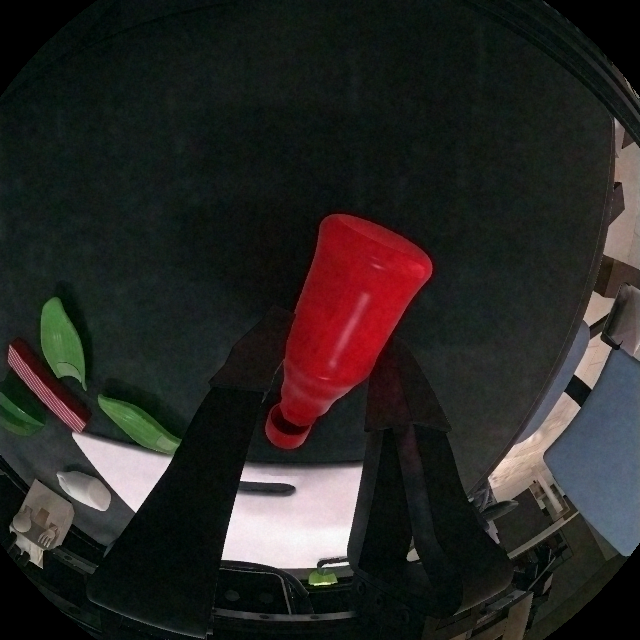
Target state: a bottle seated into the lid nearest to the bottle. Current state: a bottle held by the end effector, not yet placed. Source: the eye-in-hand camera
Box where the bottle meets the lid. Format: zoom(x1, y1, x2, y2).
zoom(170, 310, 390, 530)
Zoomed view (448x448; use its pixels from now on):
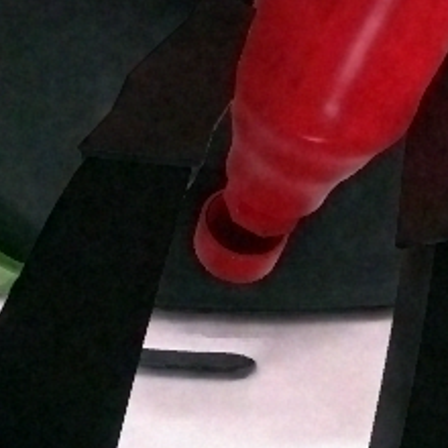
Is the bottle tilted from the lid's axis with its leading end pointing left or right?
Left
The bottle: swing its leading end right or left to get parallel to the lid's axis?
Right
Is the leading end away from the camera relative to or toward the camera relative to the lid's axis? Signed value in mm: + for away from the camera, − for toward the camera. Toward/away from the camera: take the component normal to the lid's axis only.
-7.7
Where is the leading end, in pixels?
(263, 203)
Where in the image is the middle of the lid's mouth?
(245, 221)
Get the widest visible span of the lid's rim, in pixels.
78
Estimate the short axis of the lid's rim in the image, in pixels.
60
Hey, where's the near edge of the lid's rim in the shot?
(233, 250)
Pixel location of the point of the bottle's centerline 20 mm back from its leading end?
(296, 135)
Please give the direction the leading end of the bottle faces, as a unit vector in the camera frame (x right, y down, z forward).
[-0.33, 0.79, 0.52]
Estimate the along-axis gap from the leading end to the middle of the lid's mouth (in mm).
17.8
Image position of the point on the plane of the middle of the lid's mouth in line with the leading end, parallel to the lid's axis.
(243, 250)
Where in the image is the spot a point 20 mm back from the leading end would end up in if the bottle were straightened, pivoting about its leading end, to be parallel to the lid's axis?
(291, 133)
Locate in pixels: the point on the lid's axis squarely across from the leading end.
(264, 172)
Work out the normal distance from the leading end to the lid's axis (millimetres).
8.0
